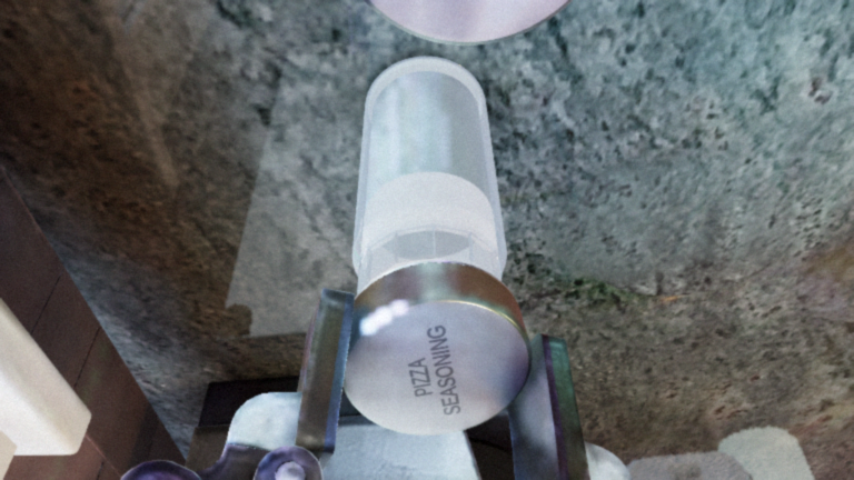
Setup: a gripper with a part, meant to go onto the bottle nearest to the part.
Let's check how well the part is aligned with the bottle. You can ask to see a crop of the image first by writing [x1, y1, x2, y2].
[300, 190, 590, 480]
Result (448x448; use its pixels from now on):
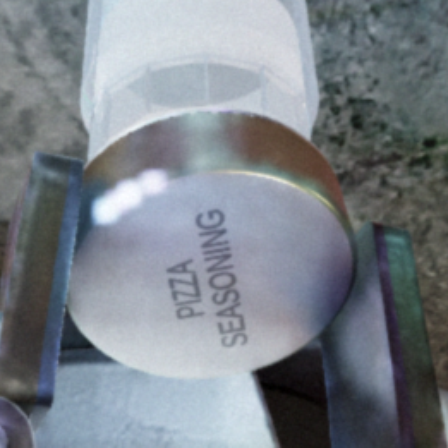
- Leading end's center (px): (203, 220)
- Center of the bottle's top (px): (201, 174)
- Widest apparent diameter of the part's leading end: 278 px
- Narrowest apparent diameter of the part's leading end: 208 px
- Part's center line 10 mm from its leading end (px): (209, 264)
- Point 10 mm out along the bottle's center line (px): (203, 223)
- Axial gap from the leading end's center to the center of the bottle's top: 10.9 mm
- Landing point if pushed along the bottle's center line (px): (201, 166)
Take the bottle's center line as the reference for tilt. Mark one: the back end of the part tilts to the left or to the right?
right
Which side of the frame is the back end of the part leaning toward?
Right
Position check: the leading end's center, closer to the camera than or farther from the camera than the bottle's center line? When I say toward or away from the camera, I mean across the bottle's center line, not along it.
Closer
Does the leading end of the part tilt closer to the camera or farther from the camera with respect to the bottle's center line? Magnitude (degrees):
13° farther
